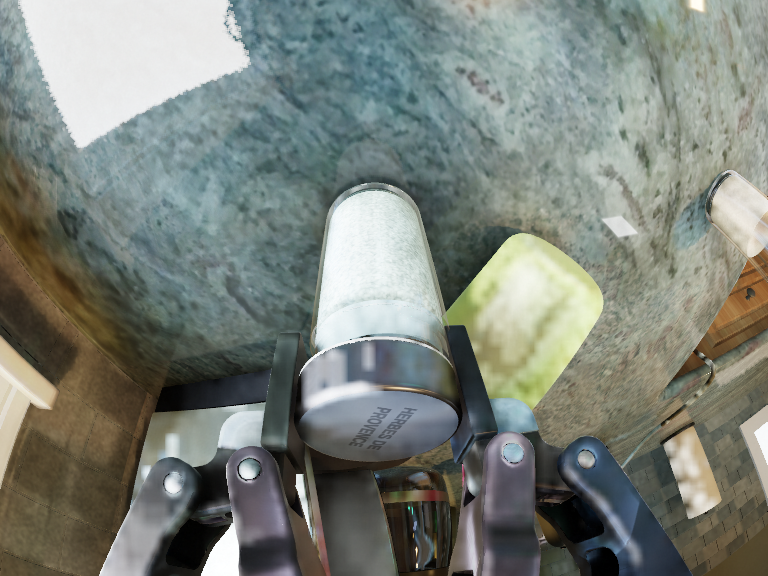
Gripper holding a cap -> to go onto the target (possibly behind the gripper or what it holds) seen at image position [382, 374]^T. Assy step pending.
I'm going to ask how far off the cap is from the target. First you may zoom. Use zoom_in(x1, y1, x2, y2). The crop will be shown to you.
zoom_in(250, 210, 510, 470)
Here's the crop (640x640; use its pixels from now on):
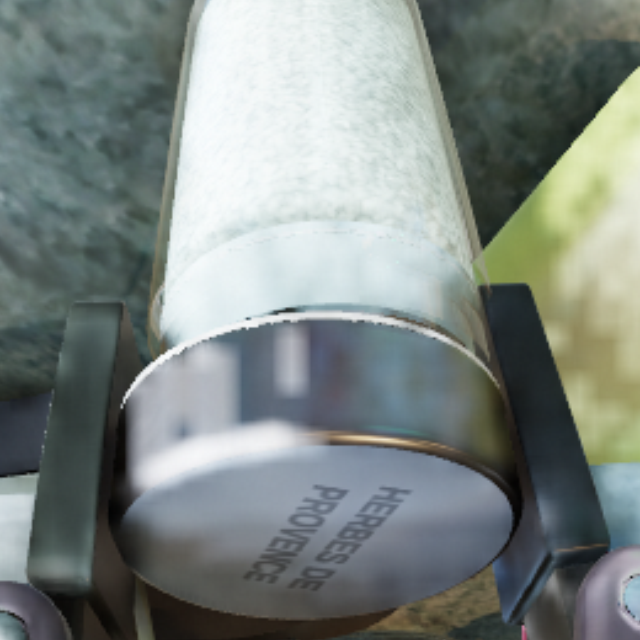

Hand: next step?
Tilt the cap's rear end 4 degrees further from the camera, pivoting on its leading end. Shift the cap 0.2 cm to the right. Then push it straight on.

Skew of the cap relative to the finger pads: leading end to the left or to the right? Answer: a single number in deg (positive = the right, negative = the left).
1
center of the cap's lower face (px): (311, 438)
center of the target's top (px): (326, 405)
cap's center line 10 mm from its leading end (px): (315, 513)
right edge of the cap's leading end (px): (503, 424)
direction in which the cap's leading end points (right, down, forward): [-0.05, -0.63, 0.77]
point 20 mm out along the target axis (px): (337, 561)
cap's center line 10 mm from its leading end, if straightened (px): (316, 515)
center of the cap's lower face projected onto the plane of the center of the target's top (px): (310, 407)
